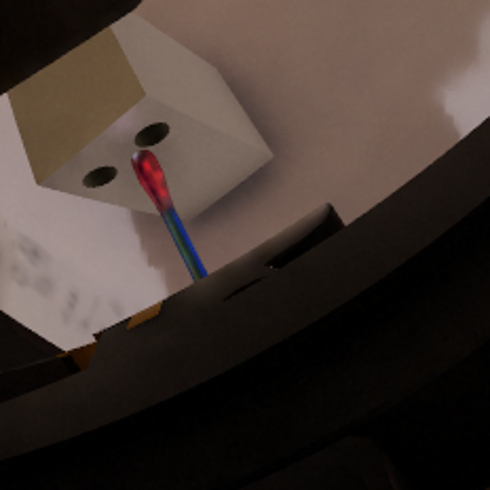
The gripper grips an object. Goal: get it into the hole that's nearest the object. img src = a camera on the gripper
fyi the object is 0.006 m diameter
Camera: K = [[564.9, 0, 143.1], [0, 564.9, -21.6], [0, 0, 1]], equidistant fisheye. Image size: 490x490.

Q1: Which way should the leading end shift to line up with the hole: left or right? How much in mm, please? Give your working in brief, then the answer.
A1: Leading end at x=139, y=151, hole at x=152, y=135
Gap along the axis ≈ 4.2 mm
Pushed straight in, it lands at x=132, y=138
Its miss has a component of 18.8 px left
Scale that way ≈ 4.06 px/mm
Offset = 18.8 / 4.06 = 4.6 mm
Final answer: Right, 4.6 mm
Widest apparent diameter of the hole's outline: 39 px
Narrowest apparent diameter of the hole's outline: 20 px
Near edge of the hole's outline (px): x=147, y=125
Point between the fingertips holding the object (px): x=222, y=321
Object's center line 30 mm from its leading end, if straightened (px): x=192, y=257
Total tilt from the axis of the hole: 1 deg
